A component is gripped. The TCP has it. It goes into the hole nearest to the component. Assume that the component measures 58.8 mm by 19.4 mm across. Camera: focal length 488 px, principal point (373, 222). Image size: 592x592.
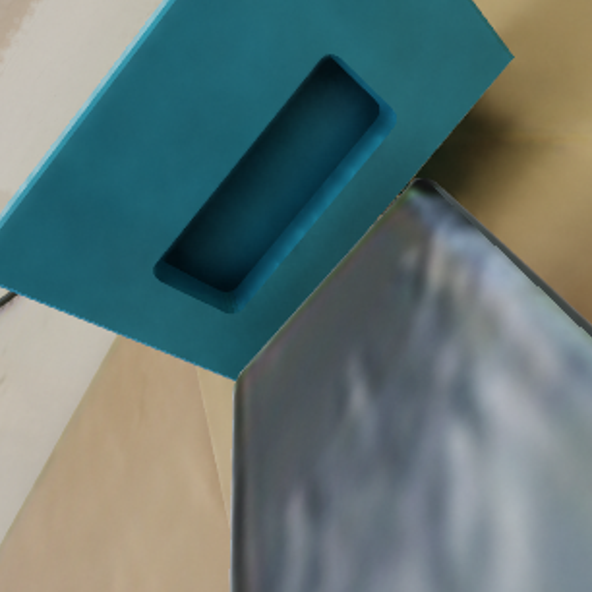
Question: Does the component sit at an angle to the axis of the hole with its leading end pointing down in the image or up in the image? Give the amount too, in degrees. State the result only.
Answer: 1° down

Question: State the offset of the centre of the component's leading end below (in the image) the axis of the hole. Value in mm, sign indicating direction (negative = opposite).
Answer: +16

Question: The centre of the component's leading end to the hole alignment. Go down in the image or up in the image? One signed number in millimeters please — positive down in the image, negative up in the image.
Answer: -16

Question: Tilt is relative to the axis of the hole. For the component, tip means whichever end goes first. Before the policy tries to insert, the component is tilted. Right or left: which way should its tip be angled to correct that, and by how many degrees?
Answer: Left, 8 degrees

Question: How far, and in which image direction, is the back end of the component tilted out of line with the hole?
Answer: 8° to the left

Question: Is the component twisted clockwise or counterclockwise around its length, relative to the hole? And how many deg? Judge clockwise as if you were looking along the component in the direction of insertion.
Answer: 1° counterclockwise
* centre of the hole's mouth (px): (279, 193)
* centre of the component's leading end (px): (352, 297)
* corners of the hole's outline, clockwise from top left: (330, 47), (401, 118), (235, 318), (146, 274)
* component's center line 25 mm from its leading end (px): (383, 379)
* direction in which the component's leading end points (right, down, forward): [-0.24, -0.40, 0.88]
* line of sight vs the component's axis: 35°
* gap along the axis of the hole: 22 mm
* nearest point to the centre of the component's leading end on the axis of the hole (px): (304, 235)
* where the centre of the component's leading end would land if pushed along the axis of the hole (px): (321, 249)
